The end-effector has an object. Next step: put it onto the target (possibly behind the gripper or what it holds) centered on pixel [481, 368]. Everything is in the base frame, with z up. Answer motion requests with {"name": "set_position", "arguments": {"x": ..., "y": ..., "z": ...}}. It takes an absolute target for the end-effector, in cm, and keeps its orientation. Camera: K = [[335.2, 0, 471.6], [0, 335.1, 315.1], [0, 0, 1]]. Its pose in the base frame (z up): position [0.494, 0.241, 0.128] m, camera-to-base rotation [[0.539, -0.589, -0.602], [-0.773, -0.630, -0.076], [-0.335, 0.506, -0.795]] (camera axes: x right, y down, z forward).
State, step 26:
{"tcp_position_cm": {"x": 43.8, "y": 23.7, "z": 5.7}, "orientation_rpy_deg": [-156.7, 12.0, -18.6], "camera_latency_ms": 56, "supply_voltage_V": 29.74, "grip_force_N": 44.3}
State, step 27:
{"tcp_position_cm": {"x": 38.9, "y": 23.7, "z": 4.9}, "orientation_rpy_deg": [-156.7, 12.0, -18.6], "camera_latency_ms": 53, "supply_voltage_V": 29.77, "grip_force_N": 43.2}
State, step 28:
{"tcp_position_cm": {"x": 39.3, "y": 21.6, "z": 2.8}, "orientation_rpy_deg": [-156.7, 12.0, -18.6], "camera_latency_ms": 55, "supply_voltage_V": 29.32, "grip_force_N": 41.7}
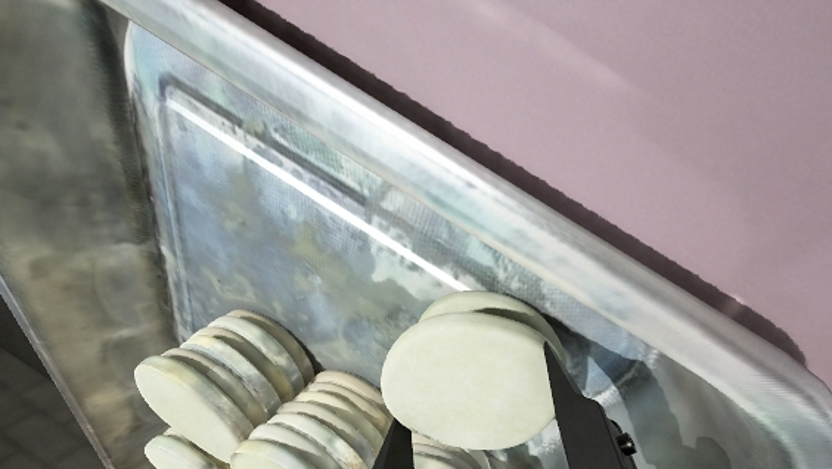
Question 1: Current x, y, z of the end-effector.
{"x": 39.3, "y": 21.6, "z": 2.8}
